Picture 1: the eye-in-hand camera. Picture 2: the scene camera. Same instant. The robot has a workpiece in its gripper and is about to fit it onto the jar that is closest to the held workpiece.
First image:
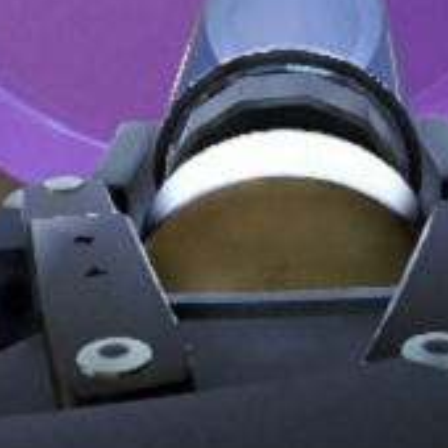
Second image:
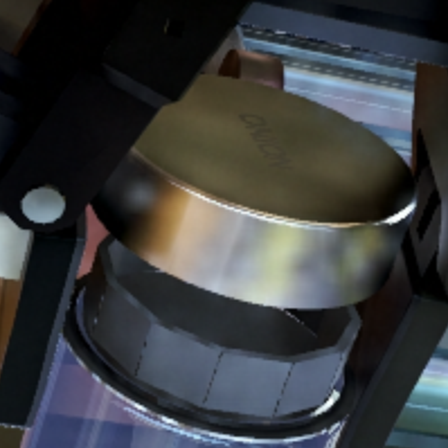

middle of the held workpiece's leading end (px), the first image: [285, 262]
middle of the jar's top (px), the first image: [286, 208]
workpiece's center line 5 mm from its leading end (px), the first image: [284, 280]
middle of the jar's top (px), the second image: [230, 282]
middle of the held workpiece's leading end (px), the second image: [239, 223]
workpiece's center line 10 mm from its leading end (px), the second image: [259, 159]
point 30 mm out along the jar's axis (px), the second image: [297, 86]
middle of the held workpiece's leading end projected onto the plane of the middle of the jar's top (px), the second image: [225, 262]
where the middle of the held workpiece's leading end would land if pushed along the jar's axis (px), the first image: [286, 239]
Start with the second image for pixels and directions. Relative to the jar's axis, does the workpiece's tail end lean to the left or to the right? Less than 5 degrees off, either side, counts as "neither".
neither
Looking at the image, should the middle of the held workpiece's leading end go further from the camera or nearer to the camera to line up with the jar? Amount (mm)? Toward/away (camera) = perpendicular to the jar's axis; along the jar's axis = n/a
5 mm nearer
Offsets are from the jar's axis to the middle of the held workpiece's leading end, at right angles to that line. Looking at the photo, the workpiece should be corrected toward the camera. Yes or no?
Yes
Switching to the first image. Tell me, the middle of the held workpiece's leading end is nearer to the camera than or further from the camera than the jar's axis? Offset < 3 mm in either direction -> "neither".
further
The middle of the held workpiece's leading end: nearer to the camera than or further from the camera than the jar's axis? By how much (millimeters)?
6 mm further
